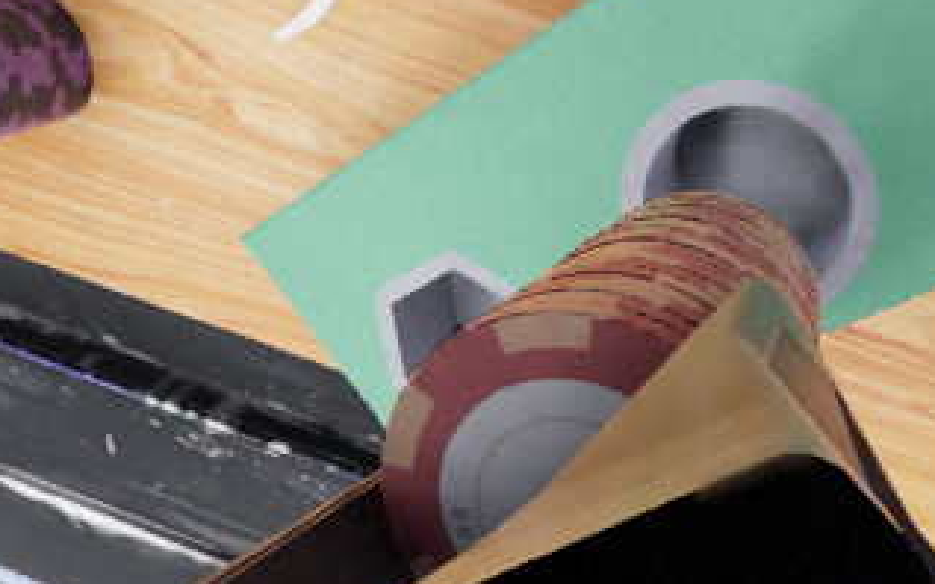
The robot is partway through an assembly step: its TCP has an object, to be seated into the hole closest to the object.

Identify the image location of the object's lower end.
(700, 309)
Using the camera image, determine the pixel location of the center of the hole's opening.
(744, 209)
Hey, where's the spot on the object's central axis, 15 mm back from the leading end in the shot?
(682, 338)
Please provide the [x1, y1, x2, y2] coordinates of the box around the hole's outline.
[643, 104, 852, 303]
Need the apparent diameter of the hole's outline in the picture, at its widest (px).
211 px
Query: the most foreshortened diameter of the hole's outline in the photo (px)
196 px
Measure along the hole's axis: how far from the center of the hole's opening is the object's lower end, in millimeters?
31 mm
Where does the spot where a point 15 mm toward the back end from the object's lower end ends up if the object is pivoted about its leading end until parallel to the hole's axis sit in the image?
(681, 354)
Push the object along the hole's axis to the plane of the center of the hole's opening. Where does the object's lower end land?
(731, 239)
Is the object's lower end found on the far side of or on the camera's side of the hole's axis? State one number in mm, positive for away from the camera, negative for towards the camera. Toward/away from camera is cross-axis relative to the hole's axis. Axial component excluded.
7
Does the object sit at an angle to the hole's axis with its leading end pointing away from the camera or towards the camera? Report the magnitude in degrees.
Away, 10 deg
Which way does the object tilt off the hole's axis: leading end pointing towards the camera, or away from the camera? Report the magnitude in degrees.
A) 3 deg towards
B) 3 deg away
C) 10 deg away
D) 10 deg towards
C
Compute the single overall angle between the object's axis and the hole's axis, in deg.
10 deg
